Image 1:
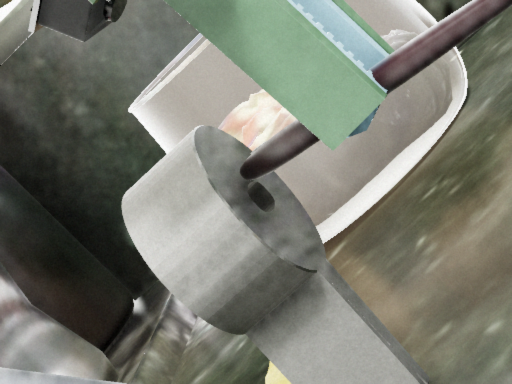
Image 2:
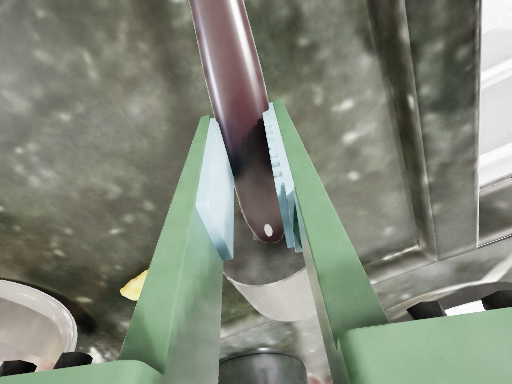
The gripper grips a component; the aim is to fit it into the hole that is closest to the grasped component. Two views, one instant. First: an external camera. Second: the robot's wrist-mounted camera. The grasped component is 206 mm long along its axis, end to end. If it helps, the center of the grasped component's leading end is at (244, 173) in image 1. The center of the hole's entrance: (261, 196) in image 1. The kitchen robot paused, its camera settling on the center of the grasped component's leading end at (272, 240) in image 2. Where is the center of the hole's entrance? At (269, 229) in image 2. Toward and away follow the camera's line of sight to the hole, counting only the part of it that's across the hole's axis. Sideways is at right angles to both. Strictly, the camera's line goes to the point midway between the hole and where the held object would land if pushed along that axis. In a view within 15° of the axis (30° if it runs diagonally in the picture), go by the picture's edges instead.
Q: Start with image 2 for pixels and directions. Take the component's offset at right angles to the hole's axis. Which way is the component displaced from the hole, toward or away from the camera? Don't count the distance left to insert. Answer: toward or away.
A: toward

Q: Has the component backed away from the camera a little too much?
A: No

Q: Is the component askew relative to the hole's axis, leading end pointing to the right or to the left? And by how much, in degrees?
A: left, 15 deg

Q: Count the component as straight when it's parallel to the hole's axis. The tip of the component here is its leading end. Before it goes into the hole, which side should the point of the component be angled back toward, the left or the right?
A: It should be angled back toward the right.

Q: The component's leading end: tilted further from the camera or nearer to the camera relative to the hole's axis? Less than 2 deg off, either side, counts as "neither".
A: neither
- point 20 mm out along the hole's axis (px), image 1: (306, 156)
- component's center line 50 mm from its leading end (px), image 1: (364, 91)
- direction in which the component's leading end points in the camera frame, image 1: [-0.72, 0.48, 0.50]
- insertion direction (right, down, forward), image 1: [-0.71, 0.64, 0.30]
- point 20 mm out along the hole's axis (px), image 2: (252, 201)
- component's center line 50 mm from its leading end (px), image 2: (247, 138)
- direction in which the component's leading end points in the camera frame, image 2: [0.21, 0.84, 0.50]
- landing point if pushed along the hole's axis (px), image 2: (273, 242)
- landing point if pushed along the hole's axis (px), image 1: (241, 176)

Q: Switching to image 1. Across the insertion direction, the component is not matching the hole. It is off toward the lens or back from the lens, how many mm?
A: Toward the lens, 2 mm.

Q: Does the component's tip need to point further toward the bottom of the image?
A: Yes
